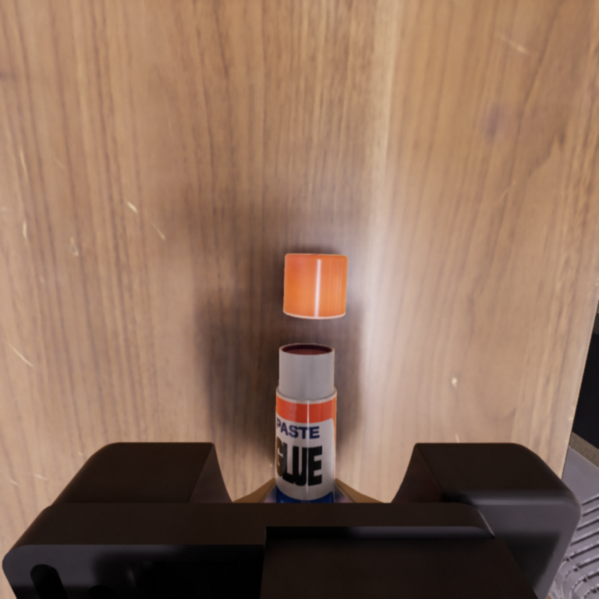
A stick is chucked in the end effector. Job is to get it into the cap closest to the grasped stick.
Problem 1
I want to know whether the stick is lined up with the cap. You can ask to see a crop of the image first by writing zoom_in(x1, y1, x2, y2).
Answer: zoom_in(180, 270, 440, 530)
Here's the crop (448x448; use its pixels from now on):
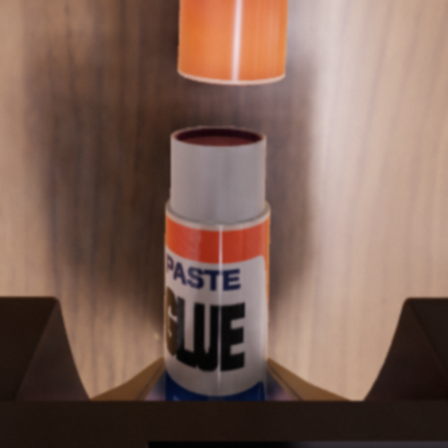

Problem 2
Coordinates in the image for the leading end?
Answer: (218, 135)

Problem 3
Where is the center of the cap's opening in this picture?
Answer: (231, 72)

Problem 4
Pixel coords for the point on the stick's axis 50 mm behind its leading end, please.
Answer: (216, 324)

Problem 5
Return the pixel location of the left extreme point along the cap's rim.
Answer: (181, 70)

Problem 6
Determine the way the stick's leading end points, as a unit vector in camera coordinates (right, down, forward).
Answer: [0.01, -1.00, -0.06]

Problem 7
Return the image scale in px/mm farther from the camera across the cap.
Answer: 0.8

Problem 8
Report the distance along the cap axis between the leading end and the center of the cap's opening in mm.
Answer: 15.6 mm

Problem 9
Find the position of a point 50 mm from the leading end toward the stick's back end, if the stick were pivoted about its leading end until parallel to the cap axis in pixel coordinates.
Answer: (212, 311)

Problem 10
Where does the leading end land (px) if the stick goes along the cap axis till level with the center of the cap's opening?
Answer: (220, 75)

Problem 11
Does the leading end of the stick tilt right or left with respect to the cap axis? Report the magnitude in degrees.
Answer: left, 1 degree

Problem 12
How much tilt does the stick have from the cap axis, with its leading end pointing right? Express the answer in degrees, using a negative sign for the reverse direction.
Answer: -1

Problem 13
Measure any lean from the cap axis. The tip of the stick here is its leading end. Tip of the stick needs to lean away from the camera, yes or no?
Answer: No

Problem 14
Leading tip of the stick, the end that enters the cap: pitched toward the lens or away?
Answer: Away

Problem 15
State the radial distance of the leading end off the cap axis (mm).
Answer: 4.7 mm
